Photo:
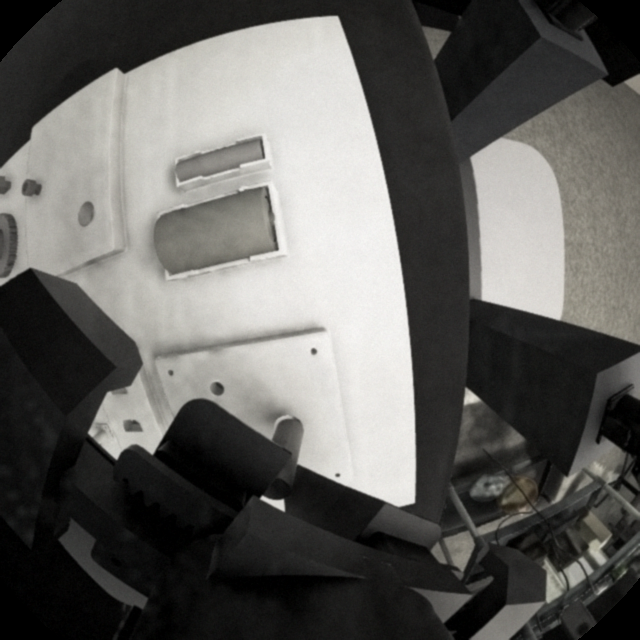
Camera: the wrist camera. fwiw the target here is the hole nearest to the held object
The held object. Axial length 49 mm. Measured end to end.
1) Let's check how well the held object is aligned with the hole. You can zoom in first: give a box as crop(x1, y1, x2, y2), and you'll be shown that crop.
crop(210, 380, 350, 520)
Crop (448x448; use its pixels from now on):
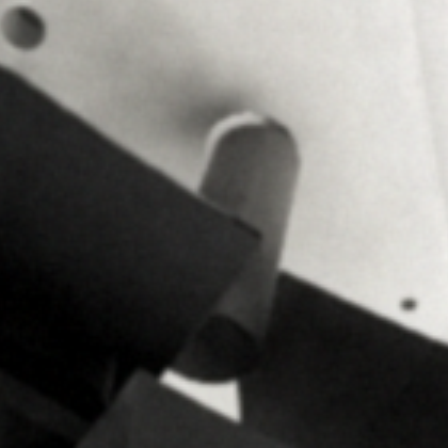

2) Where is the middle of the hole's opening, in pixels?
[251, 152]

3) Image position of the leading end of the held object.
[257, 159]

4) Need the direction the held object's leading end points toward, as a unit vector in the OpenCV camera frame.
[0.07, -0.21, 0.98]

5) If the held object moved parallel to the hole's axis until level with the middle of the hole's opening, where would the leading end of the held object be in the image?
[260, 136]

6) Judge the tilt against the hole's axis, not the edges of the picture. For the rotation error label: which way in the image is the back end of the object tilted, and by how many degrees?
Left, 5°

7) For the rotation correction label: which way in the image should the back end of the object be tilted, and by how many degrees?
Right, 5°

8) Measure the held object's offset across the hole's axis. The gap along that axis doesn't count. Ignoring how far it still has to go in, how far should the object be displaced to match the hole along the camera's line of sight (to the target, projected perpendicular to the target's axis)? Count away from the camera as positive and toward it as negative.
+4 mm

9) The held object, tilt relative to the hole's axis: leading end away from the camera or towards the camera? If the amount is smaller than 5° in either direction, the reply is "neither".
neither

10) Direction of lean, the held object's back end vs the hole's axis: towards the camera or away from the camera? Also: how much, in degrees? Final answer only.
Away, 2°
